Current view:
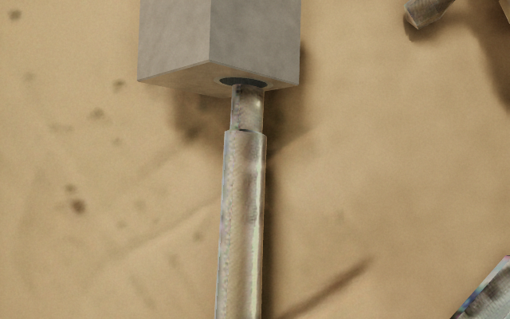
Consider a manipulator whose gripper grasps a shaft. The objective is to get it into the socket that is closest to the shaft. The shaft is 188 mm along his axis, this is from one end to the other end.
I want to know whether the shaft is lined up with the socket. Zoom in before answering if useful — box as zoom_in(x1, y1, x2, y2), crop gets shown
zoom_in(120, 10, 360, 250)
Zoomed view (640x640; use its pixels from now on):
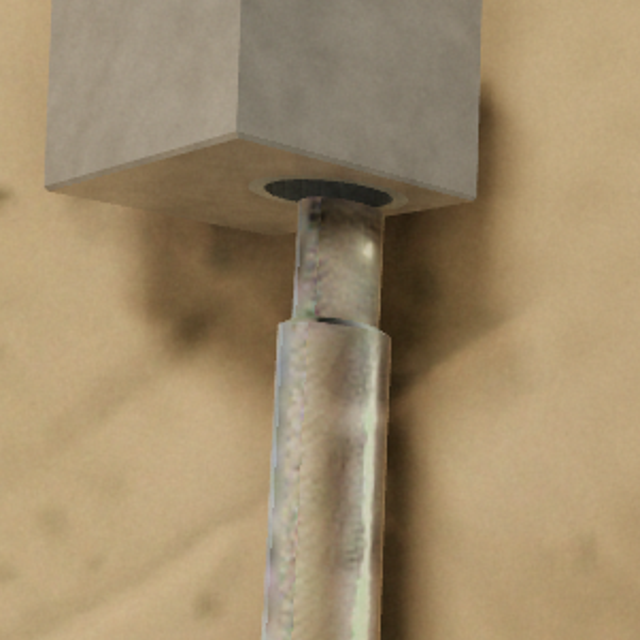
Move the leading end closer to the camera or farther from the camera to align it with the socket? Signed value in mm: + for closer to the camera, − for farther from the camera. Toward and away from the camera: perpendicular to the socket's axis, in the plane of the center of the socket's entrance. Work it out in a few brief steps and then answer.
Leading end at [342, 207], socket at [329, 194]
Gap along the axis ≈ 1.6 mm
Pushed straight in, it lands at [342, 194]
Its miss has a component of 0.3 px closer to the camera
Scale that way ≈ 1.7 px/mm
Offset = 0.3 / 1.7 = 0.2 mm
Final answer: -0.2
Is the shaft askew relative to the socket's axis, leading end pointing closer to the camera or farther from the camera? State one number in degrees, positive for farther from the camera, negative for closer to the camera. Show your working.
If it were straight, the shaft would be seen about 78° from end-on
It's seen about 77° from end-on
Its rear end leans 78 - 77 = 1° closer to the camera, so its leading end points farther from the camera
Final answer: 1
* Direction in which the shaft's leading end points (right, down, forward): [0.04, -1.00, 0.06]
